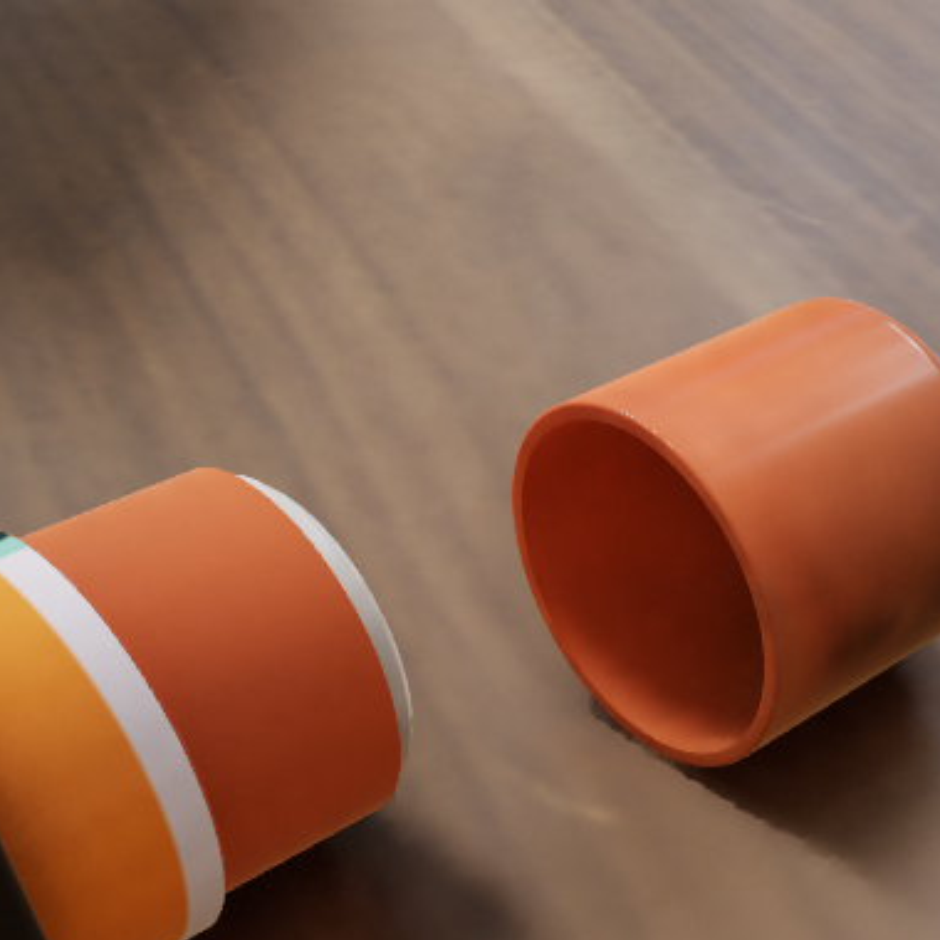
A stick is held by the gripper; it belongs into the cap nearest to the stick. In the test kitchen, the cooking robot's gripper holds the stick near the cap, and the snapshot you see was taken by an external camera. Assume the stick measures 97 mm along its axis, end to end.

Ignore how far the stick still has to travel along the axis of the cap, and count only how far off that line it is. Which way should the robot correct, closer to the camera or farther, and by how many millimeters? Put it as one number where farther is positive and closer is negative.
-9.1 mm
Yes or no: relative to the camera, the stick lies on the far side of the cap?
Yes
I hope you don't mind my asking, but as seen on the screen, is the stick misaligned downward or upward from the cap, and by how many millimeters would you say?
Upward, 7.4 mm
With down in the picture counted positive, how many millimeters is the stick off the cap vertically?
-7.4 mm
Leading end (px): (312, 632)
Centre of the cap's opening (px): (638, 593)
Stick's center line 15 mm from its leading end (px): (113, 726)
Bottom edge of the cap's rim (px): (719, 752)
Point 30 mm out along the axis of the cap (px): (275, 783)
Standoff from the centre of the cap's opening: 0.0188 m
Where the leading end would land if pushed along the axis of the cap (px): (528, 529)
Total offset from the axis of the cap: 0.0117 m
